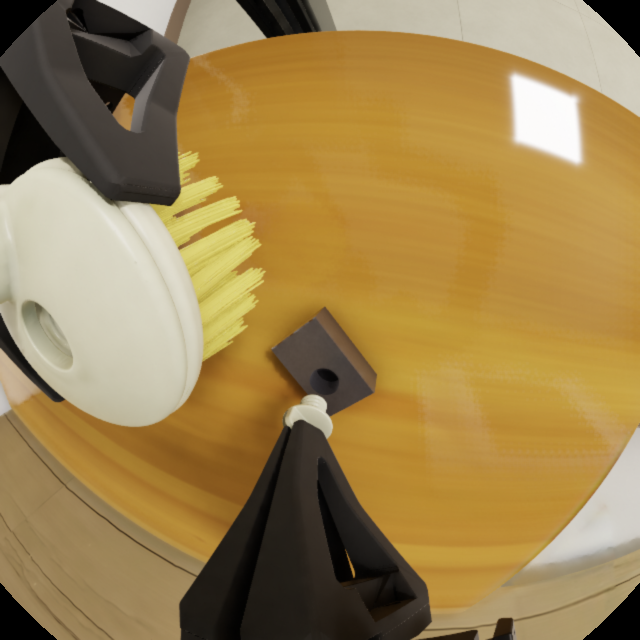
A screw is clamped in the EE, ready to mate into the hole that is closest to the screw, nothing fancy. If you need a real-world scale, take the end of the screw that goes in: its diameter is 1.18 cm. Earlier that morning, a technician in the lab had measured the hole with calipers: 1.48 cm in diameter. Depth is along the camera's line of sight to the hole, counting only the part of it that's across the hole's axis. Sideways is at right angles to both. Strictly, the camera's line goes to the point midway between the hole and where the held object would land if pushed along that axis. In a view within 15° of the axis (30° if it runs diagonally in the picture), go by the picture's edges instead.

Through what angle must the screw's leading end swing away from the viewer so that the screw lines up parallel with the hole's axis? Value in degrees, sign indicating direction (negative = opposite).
0.5
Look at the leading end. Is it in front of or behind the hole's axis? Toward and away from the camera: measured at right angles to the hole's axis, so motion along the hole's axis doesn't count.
behind
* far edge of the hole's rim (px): (318, 393)
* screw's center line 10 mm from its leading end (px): (310, 417)
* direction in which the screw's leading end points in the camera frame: [0.16, -0.32, 0.93]
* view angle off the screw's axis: 37.2 deg
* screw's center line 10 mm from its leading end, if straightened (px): (308, 416)
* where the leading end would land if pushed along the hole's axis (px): (323, 385)
